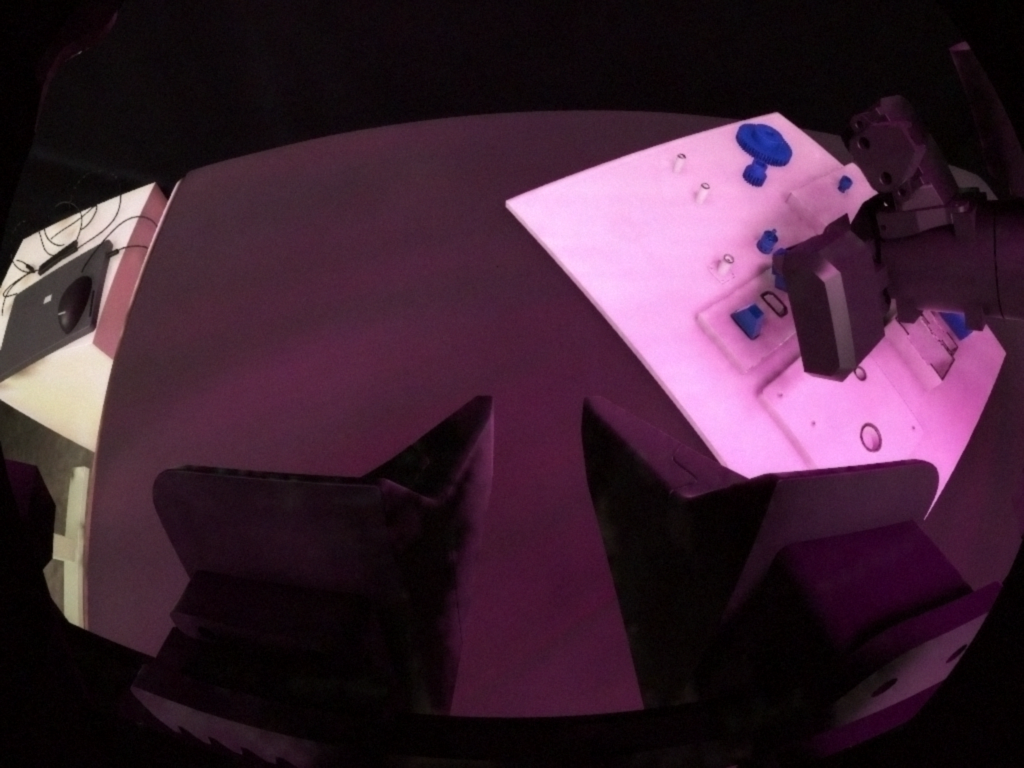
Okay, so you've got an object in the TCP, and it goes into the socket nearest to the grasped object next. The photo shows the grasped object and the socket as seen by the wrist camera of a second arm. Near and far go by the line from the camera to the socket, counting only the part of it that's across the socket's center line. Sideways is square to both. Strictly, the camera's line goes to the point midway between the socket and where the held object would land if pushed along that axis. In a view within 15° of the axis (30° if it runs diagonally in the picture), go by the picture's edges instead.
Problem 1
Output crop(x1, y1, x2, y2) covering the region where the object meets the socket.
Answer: crop(730, 240, 830, 340)
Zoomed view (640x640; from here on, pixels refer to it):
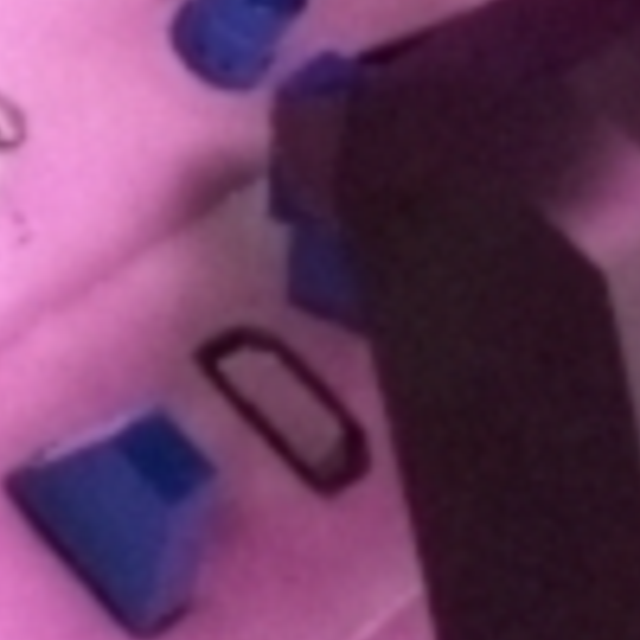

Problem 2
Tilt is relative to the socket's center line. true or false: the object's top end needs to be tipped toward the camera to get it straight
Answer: true

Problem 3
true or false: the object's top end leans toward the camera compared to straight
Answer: false

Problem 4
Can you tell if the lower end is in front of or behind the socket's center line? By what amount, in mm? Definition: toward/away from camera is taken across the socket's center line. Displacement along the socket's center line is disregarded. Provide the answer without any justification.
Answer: In front, 0.9 mm

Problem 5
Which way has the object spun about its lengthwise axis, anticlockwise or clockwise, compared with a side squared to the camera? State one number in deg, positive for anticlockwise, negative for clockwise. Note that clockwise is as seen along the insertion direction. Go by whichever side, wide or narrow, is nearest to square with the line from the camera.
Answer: -24

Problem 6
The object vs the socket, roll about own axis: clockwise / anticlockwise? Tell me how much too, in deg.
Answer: Anticlockwise, 5°

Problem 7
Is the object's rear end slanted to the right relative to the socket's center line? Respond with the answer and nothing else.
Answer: No

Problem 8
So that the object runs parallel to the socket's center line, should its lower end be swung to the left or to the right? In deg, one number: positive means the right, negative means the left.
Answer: -26

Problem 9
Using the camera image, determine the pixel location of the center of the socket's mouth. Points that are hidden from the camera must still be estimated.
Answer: (290, 406)

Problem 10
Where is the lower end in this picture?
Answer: (363, 315)

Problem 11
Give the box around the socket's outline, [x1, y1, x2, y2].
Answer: [220, 343, 350, 479]

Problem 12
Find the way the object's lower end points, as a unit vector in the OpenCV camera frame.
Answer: [0.23, 0.73, 0.64]

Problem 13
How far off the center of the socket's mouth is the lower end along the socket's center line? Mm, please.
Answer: 18.7 mm

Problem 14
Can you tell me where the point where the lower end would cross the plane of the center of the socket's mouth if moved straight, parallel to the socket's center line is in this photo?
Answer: (289, 411)
